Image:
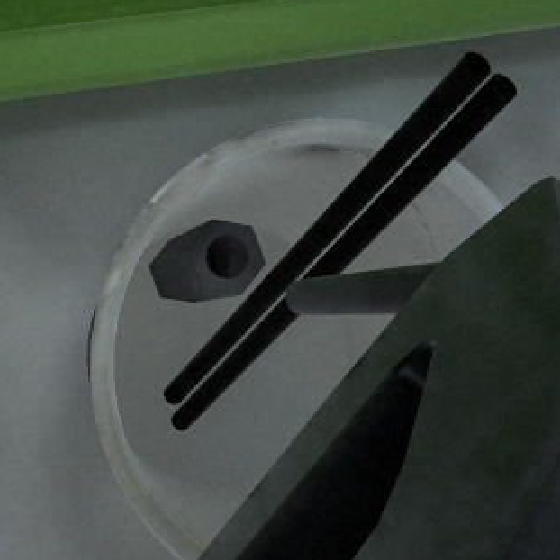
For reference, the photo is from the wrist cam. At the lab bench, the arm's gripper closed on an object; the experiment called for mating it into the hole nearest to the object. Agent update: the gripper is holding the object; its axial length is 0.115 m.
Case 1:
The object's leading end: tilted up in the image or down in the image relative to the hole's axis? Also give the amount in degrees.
0.9° up
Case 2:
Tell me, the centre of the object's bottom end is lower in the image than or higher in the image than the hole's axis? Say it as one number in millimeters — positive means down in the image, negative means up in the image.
8.8
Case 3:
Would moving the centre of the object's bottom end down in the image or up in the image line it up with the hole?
up
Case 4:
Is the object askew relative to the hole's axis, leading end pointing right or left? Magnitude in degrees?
1.4° right
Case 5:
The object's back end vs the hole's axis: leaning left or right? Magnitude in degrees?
1.4° left
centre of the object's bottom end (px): (302, 297)
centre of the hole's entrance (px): (227, 256)
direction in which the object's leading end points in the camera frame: [-0.23, 0.10, 0.97]
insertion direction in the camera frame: [-0.25, 0.12, 0.96]
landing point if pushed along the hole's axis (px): (207, 308)
